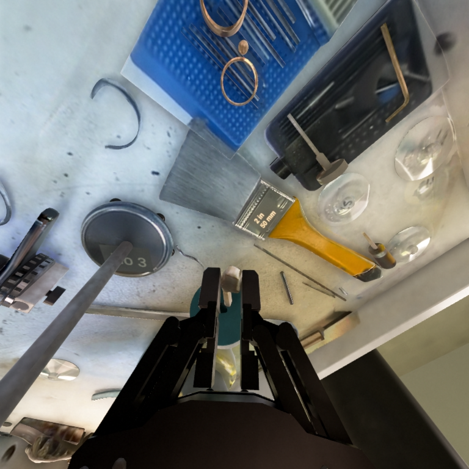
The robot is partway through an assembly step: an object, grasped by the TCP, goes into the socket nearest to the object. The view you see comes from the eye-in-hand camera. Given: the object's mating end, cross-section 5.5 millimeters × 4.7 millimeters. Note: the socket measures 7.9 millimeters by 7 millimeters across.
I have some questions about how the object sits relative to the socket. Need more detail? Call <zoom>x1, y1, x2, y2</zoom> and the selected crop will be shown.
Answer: <zoom>180, 250, 280, 350</zoom>
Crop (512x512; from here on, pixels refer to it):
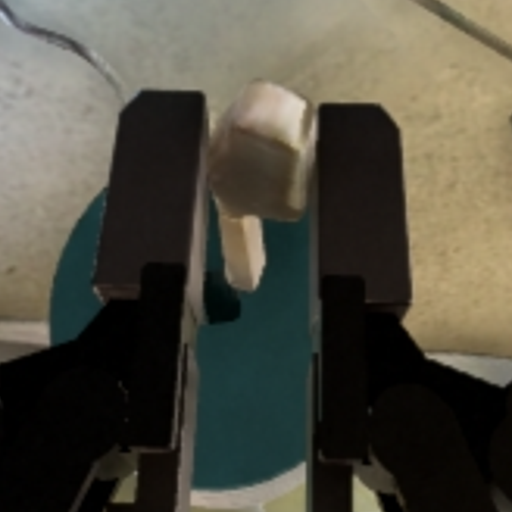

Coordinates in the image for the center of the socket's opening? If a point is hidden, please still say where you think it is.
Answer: (216, 296)

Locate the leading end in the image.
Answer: (246, 272)

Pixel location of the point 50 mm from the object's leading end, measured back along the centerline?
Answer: (233, 155)

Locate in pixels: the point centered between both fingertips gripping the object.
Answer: (262, 102)

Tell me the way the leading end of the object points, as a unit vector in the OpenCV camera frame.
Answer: [0.00, 0.56, 0.83]

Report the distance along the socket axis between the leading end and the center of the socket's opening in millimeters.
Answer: Hard to tell from nearly end-on: about 0 to 12 mm. A look from the side would help.

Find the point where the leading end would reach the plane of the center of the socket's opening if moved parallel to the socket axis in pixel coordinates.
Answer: (246, 278)

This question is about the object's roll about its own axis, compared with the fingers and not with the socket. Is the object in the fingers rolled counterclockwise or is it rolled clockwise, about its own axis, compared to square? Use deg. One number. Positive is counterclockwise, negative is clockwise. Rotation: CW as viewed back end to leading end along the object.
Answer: -16

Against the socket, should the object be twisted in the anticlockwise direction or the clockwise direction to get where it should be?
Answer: anticlockwise

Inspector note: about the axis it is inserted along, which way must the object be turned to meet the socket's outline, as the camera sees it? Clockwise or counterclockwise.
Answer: counterclockwise

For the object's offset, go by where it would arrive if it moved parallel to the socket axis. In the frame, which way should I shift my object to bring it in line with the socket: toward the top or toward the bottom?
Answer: bottom

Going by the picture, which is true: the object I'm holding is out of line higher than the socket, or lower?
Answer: higher

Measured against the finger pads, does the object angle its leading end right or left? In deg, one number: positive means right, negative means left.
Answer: 3

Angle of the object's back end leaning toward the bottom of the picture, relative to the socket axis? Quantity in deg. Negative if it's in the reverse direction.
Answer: 1

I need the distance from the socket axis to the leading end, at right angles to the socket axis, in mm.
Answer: 5 mm
